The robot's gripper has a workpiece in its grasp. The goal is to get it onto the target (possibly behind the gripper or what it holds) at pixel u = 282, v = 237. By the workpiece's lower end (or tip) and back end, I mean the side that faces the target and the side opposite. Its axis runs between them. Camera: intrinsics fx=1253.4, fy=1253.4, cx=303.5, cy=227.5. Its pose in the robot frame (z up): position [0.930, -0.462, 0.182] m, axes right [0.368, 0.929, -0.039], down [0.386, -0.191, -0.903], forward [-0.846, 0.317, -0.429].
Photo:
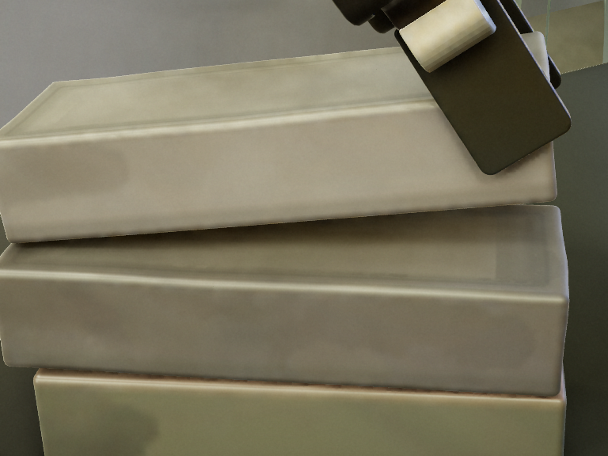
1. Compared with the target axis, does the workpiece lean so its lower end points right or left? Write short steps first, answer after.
Lower end at (287, 186)
20 mm back along its center line: (274, 108)
If it were straight, that would be at (283, 109)
The difference has a component of 9.1 px left
At about 4.21 px/mm, that's 9.1 / 4.21 = 2.2 mm
Its back end leans asin(2.2 / 20) = 6° that way, so its lower end points right
Answer: right

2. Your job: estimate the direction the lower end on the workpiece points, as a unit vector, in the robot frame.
[0.07, 0.09, -0.99]

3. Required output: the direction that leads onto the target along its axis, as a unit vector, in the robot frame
[0.00, 0.00, -1.00]

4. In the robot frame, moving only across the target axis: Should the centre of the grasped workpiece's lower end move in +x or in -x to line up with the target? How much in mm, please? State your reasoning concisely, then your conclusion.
Move right ≈ -1.7 mm, along [0.34, 0.94, 0.00]
Move away from the camera ≈ -12.8 mm, along [-0.94, 0.34, 0.00]
x: -1.7 × 0.34 + -12.8 × -0.94 = 11.5 mm
Answer: +x, 11.5 mm

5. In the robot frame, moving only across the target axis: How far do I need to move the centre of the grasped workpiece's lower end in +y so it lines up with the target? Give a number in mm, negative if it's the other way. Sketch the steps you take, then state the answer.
Move right ≈ -1.7 mm, along [0.34, 0.94, 0.00]
Move away from the camera ≈ -12.8 mm, along [-0.94, 0.34, 0.00]
y: -1.7 × 0.94 + -12.8 × 0.34 = -6.0 mm
Answer: -6.0

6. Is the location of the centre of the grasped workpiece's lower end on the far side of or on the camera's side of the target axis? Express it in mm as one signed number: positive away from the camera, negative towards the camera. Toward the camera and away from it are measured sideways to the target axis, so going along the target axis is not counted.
12.8

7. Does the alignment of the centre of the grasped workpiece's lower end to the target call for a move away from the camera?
no

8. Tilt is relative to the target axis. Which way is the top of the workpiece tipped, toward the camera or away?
away

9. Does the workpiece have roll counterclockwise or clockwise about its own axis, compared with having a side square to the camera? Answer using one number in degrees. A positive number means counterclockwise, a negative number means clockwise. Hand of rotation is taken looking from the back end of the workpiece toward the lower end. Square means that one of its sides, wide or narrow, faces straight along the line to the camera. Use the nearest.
-12

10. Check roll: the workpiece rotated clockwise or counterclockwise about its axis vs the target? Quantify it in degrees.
counterclockwise, 1°

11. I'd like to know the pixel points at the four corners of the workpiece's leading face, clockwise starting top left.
(69, 172), (550, 128), (557, 203), (7, 247)

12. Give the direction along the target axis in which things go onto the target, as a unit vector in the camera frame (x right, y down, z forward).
[0.04, 0.90, 0.43]

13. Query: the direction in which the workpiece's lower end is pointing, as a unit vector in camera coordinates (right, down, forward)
[0.15, 0.91, 0.39]

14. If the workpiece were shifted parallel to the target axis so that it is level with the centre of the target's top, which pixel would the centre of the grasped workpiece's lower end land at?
(288, 214)
